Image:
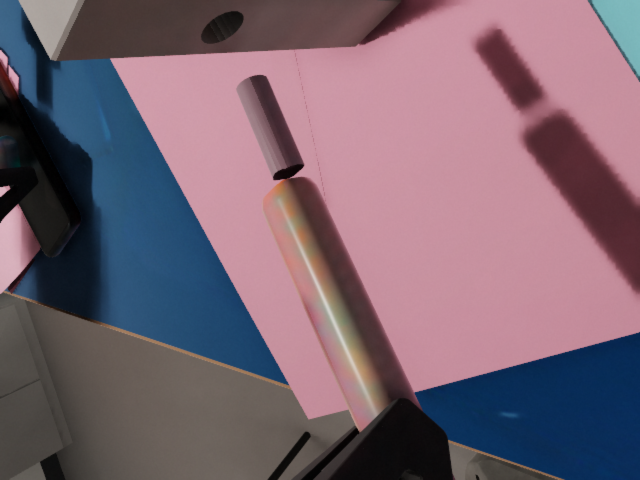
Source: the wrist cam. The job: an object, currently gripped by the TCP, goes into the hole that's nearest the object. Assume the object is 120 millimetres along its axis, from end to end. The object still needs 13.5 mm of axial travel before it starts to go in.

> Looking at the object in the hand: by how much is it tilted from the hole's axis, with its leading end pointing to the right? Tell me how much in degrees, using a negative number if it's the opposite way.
5

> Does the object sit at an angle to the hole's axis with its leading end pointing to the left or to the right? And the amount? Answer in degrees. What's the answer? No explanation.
Right, 5 degrees

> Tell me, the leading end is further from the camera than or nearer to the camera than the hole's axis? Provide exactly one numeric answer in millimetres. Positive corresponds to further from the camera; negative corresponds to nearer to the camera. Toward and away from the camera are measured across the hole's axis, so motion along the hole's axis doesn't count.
7.4

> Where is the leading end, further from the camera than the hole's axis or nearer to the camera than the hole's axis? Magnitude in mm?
Further, 7.4 mm

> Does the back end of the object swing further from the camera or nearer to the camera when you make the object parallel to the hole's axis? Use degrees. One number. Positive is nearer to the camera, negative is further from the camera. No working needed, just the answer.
-7

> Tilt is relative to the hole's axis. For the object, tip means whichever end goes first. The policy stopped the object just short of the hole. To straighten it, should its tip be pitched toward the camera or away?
Its tip should be pitched toward the camera.

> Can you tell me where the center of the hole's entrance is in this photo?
[222, 27]

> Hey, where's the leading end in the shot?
[251, 84]

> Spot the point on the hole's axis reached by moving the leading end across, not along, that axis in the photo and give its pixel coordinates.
[248, 72]

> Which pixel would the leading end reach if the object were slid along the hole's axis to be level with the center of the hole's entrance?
[227, 41]
